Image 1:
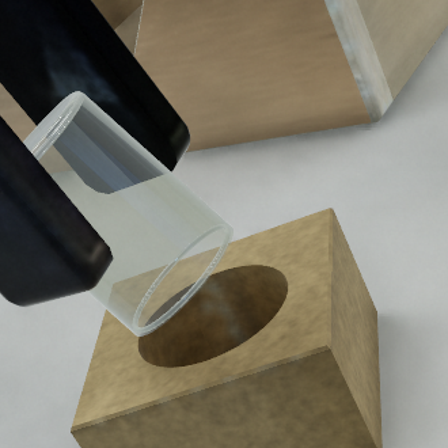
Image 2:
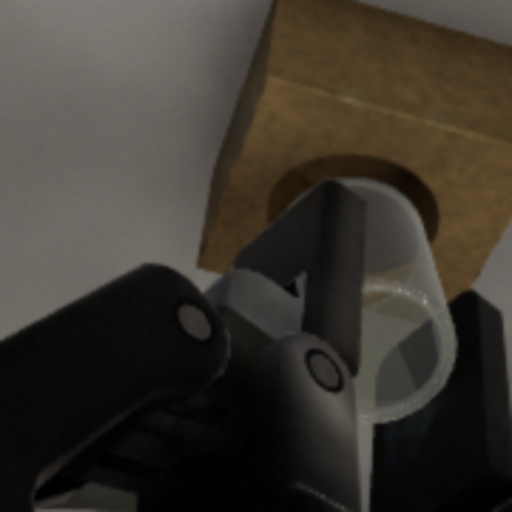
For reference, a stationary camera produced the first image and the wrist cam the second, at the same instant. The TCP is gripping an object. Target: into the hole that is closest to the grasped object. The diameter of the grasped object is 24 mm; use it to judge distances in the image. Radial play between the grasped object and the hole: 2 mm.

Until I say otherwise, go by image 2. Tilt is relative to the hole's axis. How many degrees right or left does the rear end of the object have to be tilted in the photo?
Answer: 8° left.
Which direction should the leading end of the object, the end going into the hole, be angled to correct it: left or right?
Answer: right
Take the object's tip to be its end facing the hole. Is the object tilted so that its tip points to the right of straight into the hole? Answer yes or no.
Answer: no
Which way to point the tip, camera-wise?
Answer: Toward the camera.
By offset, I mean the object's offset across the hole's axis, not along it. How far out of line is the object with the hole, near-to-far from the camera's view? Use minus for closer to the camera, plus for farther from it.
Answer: -2 mm
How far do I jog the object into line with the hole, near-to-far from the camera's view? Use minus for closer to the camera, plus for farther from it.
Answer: +2 mm
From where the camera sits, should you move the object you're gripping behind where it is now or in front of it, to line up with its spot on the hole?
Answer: Behind
